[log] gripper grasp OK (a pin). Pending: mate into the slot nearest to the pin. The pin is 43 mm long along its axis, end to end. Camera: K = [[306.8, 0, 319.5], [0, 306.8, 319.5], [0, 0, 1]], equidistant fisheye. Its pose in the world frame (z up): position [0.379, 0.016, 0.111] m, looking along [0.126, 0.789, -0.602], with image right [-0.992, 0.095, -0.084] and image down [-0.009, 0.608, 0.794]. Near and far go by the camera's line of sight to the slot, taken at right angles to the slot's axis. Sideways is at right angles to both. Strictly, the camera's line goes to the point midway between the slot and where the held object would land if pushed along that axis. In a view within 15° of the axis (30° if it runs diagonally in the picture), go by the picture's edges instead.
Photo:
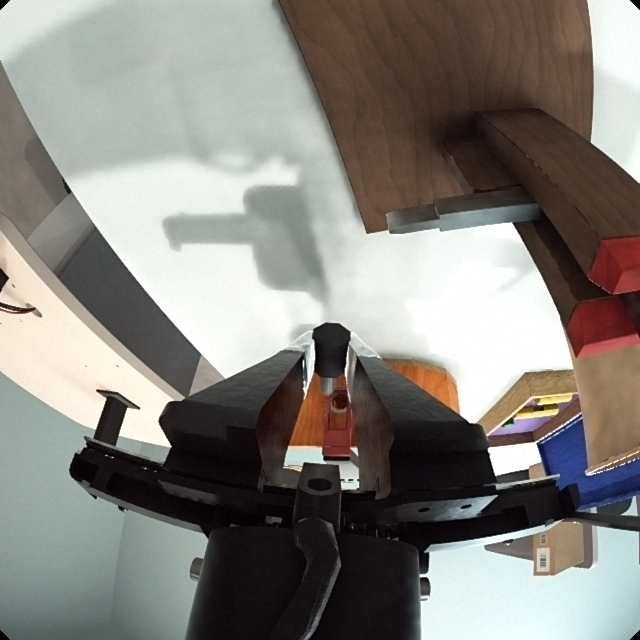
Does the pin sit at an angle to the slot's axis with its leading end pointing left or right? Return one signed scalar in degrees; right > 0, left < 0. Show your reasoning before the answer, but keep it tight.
Leading end at (327,392)
30 mm back along its center line: (330,353)
If it were straight, that would be at (311,364)
The difference has a component of 21.8 px right
At about 2.18 px/mm, that's 21.8 / 2.18 = 10.0 mm
Its back end leans asin(10.0 / 30) = 19° that way, so its leading end points left
Final answer: -19
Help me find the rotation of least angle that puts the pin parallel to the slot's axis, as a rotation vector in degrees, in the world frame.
[-12, -2, 15]
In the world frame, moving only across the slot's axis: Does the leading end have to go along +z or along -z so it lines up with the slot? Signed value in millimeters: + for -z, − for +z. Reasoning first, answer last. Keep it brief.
Move right ≈ 0.6 mm, along [-0.85, -0.14, -0.51]
Move to the far side ≈ -2.1 mm, along [0.50, 0.09, -0.86]
z: 0.6 × -0.51 + -2.1 × -0.86 = 1.5 mm
Final answer: -1.5
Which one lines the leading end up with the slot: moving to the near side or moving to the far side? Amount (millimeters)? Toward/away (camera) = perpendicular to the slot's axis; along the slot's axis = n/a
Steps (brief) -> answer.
Leading end at (327,392), slot at (338,409)
Gap along the axis ≈ 22.9 mm
Pushed straight in, it lands at (335,407)
Its miss has a component of 3.2 px to the far side
Scale that way ≈ 1.5 px/mm
Offset = 3.2 / 1.5 = 2.1 mm
Final answer: 2.1 mm to the near side
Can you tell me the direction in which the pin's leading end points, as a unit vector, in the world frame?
[0.10, 0.97, 0.22]
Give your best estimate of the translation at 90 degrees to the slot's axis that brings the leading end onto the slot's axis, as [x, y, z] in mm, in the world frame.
[-1.6, -0.3, 1.6]
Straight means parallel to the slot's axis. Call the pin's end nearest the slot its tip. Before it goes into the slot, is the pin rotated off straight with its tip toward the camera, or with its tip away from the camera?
It's rotated with its tip toward the camera.
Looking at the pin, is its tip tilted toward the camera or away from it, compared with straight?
toward
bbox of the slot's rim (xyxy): [328, 391, 347, 429]
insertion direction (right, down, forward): [0.25, 0.60, 0.76]
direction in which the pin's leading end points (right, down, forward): [-0.03, 0.76, 0.64]
